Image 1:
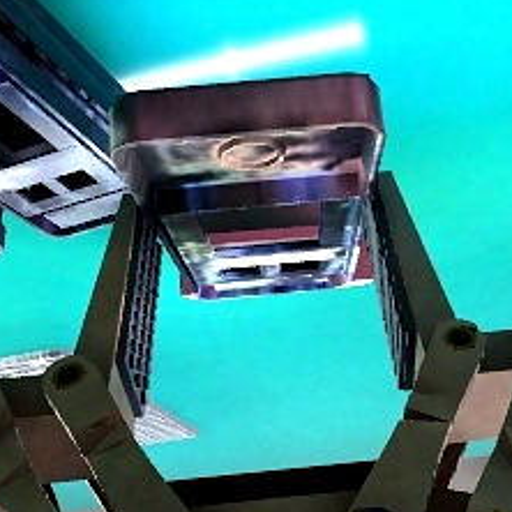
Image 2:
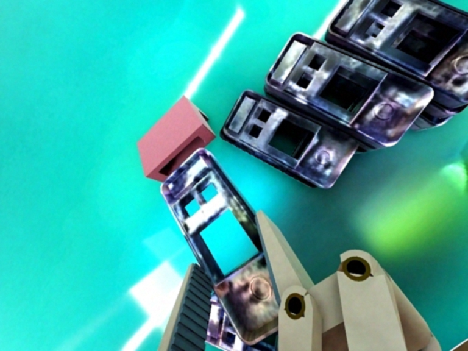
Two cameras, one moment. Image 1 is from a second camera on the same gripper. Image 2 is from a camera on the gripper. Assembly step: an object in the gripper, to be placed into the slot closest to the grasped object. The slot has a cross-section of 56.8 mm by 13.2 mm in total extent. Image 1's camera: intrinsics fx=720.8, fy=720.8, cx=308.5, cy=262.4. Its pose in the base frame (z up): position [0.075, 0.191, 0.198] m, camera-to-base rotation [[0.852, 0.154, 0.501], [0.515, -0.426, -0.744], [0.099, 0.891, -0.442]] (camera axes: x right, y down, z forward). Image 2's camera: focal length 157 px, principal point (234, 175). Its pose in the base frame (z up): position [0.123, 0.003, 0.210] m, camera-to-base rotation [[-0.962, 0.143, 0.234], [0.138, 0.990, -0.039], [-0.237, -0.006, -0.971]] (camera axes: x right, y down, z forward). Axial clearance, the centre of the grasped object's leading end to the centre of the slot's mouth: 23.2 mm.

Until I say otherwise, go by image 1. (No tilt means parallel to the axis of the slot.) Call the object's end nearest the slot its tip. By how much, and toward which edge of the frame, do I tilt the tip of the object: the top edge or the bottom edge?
12° toward the top edge

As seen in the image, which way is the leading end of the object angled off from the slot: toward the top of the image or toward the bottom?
bottom

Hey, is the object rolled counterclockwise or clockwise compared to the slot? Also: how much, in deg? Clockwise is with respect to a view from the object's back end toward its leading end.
0°

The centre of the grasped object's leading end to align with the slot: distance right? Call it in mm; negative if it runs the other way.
2.1

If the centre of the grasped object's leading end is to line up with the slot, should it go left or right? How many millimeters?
right, 2.1 mm

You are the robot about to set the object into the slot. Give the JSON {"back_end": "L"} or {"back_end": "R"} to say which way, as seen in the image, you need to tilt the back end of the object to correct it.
{"back_end": "R"}

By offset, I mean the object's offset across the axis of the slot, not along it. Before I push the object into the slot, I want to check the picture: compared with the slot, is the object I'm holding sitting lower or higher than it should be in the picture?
lower

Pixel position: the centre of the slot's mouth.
(277, 255)

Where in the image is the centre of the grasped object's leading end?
(273, 279)

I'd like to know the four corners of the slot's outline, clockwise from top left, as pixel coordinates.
(205, 245), (346, 233), (349, 266), (208, 278)

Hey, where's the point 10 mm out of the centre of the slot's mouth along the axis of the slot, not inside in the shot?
(278, 253)

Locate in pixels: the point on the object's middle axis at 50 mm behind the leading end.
(266, 235)

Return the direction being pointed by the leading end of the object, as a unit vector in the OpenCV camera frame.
[-0.01, 0.28, 0.96]

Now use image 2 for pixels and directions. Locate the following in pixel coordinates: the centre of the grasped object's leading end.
(183, 167)

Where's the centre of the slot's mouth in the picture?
(181, 157)

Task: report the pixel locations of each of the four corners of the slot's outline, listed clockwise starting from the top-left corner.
(157, 172), (197, 135), (206, 142), (168, 176)

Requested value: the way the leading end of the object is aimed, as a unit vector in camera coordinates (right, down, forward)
[-0.57, -0.75, 0.32]

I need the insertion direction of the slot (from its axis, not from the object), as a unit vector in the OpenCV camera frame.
[-0.46, -0.73, 0.51]

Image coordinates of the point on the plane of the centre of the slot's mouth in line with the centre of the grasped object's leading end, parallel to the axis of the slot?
(176, 150)

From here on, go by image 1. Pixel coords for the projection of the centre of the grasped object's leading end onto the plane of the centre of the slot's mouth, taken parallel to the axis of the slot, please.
(272, 282)
